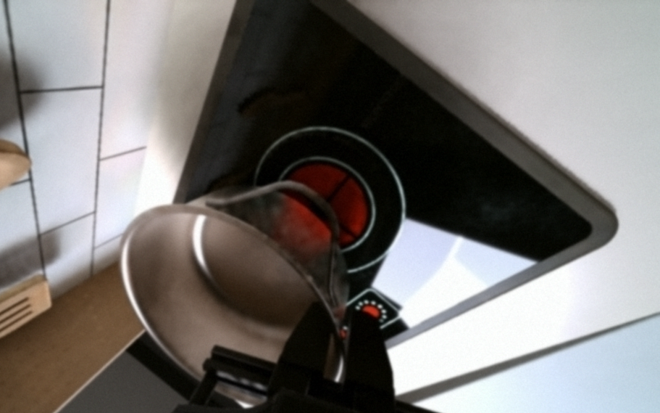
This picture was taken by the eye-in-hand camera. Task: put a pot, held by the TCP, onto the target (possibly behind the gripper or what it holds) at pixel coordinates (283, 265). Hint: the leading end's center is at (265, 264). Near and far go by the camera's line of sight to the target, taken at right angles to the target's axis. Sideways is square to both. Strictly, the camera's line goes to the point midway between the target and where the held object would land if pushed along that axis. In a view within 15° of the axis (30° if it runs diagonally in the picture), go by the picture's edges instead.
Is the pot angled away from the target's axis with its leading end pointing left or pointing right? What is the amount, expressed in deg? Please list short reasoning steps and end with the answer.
Leading end at (265, 264)
50 mm back along its center line: (219, 320)
If it were straight, that would be at (216, 322)
The difference has a component of 1.5 px right
At about 2.03 px/mm, that's 1.5 / 2.03 = 0.7 mm
Its rear end leans asin(0.7 / 50) = 1° that way, so its leading end points left
Answer: 1 degree left
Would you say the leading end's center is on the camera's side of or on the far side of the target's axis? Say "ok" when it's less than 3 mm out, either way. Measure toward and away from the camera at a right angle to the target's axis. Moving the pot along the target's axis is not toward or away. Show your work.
Leading end at (265, 264), target at (283, 265)
Gap along the axis ≈ 21.0 mm
Pushed straight on, it lands at (279, 247)
Its miss has a component of 11.4 px towards the camera
Scale that way ≈ 1.02 px/mm
Offset = 11.4 / 1.02 = 11.2 mm
Answer: Camera's side
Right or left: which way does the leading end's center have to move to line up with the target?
Right
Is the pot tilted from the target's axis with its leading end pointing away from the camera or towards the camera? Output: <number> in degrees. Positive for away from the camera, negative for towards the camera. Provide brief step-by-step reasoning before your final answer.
If it were straight, the pot would be seen about 48° from end-on
It's seen about 44° from end-on
Its rear end leans 48 - 44 = 4° towards the camera, so its leading end points away from the camera
Answer: 4
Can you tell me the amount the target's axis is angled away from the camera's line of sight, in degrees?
45
